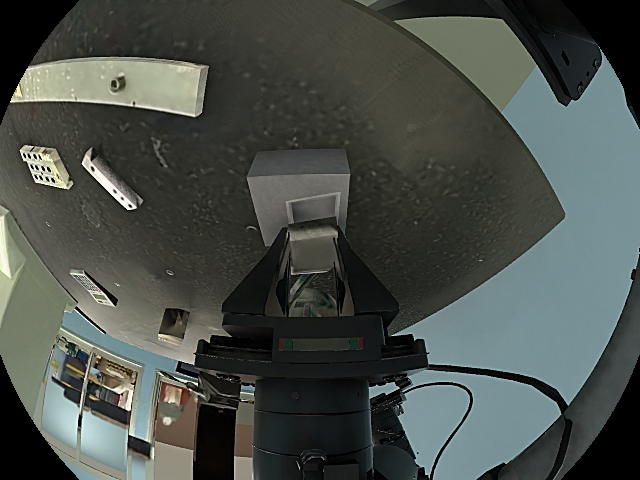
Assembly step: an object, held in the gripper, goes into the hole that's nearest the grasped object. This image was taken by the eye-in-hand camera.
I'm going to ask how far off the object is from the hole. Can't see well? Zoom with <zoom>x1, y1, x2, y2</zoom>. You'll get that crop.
<zoom>250, 170, 360, 280</zoom>
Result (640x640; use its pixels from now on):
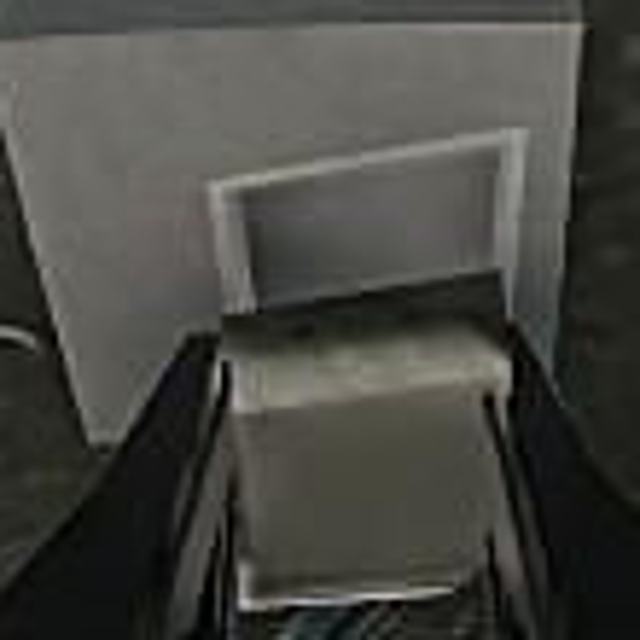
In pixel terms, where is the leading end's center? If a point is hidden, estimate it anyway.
(364, 386)
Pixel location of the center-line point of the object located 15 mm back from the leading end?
(363, 481)
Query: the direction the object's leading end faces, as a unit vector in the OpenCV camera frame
[-0.01, -0.76, 0.65]
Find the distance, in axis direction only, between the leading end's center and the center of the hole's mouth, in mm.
18.8
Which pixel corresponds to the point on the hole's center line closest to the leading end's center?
(367, 374)
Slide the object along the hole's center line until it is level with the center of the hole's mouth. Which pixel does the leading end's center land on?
(366, 280)
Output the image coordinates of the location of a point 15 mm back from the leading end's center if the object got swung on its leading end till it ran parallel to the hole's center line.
(362, 481)
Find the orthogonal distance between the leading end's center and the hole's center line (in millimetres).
2.2
